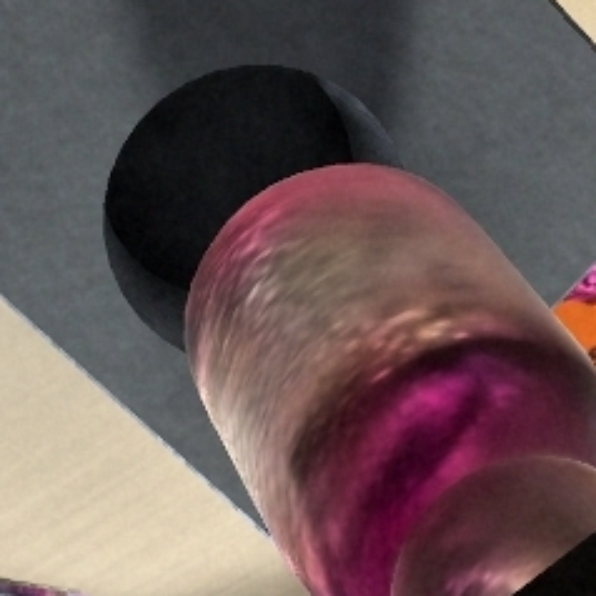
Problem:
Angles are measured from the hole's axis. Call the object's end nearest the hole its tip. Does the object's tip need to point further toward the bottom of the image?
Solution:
Yes
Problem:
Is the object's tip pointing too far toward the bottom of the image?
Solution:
No
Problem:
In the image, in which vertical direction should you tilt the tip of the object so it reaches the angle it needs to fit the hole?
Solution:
Down
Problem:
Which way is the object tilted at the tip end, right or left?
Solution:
Left
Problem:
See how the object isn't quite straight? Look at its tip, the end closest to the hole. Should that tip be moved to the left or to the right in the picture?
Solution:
Right
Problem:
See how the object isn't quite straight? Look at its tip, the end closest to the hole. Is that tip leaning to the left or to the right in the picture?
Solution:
Left
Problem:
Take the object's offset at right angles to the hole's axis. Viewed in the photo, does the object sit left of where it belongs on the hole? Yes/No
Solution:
No
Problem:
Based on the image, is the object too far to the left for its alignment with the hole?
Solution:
No
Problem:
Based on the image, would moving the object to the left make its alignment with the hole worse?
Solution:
No
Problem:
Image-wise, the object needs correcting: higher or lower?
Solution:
Higher
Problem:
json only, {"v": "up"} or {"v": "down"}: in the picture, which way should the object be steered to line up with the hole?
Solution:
{"v": "up"}
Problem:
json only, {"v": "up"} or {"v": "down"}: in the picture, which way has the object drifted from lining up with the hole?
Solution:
{"v": "down"}
